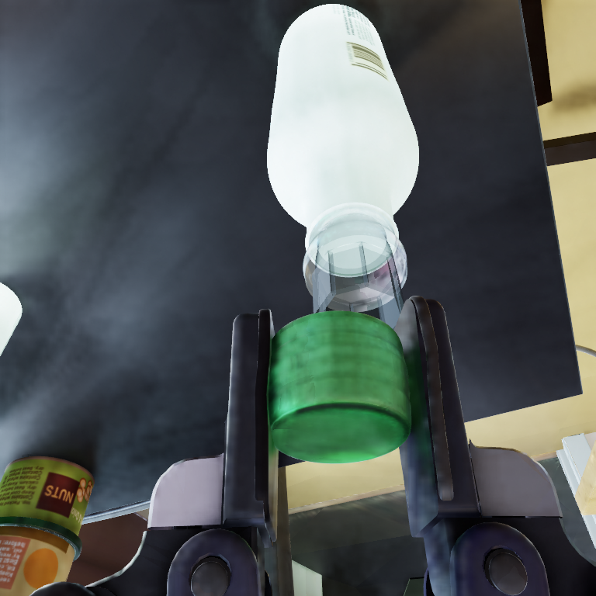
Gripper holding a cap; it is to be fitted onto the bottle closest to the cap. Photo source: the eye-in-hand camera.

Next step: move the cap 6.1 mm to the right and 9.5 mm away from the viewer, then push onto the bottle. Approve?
No. Tilt the cap's tail end 6° toward the viewer, pivoting on its leading end. Then make that move, and slide it straight on.
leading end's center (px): (333, 349)
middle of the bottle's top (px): (360, 317)
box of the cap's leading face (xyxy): [267, 307, 401, 384]
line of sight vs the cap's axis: 56°
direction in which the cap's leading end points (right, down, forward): [0.00, -0.77, 0.64]
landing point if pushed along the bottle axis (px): (329, 289)
